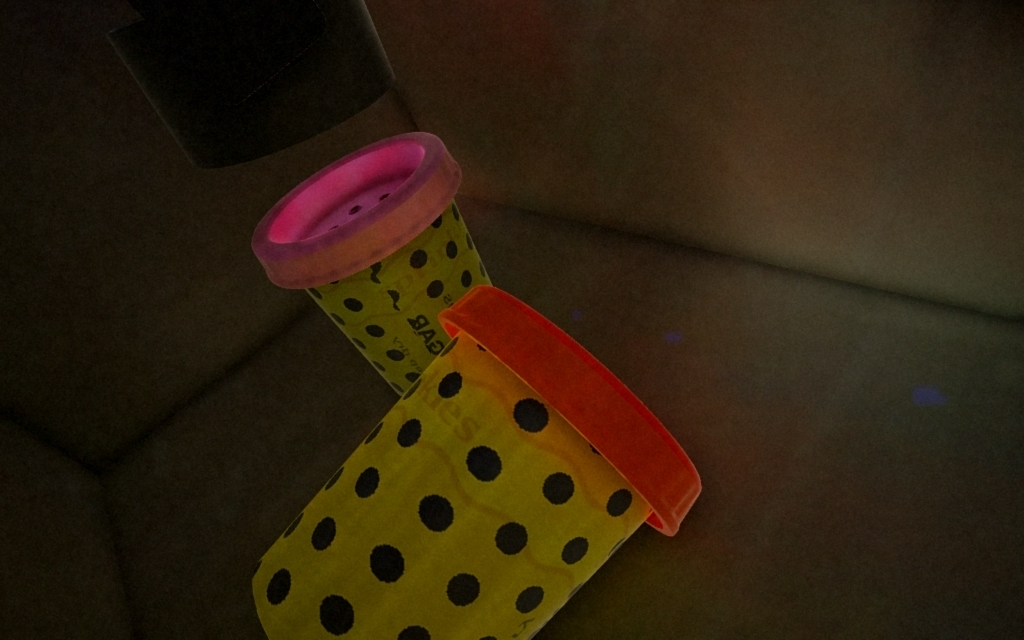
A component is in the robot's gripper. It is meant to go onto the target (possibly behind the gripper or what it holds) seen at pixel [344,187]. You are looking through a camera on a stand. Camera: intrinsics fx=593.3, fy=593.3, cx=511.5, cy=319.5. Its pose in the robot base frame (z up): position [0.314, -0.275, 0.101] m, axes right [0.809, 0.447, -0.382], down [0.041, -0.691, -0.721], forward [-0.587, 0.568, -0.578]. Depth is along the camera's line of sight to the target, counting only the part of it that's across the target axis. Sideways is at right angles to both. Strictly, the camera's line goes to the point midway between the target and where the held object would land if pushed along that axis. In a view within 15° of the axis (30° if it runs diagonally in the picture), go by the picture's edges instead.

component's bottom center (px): [295, 118]
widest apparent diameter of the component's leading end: 219 px
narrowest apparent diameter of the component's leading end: 46 px
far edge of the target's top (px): [328, 163]
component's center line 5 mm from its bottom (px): [283, 95]
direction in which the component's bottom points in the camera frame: [0.29, 0.76, 0.58]
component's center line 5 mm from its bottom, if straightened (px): [281, 96]
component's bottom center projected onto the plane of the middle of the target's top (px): [341, 189]
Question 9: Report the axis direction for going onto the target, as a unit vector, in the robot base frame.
[0.00, 0.00, -1.00]
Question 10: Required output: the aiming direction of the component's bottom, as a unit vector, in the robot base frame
[-0.07, -0.06, -1.00]
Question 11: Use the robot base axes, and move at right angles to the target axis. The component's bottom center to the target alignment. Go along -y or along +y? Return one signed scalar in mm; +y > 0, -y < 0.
0.7
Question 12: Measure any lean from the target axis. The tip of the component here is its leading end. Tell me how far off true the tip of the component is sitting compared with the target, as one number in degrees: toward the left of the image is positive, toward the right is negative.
5°
